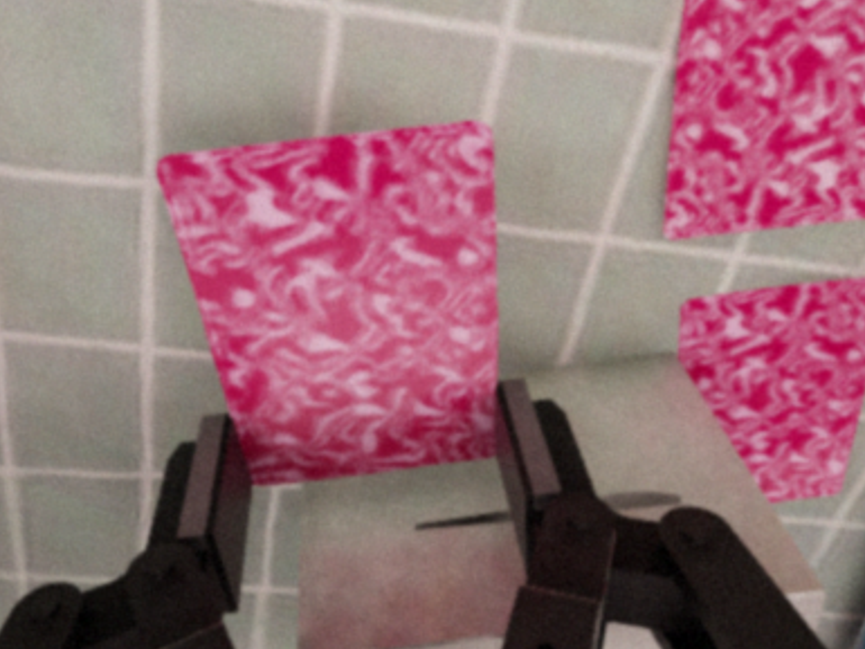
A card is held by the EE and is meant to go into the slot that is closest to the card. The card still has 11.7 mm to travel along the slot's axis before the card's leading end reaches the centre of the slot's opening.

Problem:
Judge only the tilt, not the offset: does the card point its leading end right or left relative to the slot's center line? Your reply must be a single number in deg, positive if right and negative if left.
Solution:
-1.1
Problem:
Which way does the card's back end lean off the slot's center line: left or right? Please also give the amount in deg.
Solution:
right, 1.1°
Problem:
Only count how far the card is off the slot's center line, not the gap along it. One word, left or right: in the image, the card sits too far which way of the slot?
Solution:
left
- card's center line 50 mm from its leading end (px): (350, 308)
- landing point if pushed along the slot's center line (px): (381, 508)
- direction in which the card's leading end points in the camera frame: [0.07, 0.75, 0.65]
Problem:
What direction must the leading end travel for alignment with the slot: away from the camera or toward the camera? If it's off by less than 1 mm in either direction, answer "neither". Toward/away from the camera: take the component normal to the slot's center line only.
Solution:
toward
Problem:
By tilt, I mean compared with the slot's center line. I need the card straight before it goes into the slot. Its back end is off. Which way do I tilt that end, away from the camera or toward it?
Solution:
Away from the camera.
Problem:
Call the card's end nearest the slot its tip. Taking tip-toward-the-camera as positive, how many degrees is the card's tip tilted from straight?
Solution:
-7.3 degrees
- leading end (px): (375, 473)
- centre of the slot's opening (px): (546, 509)
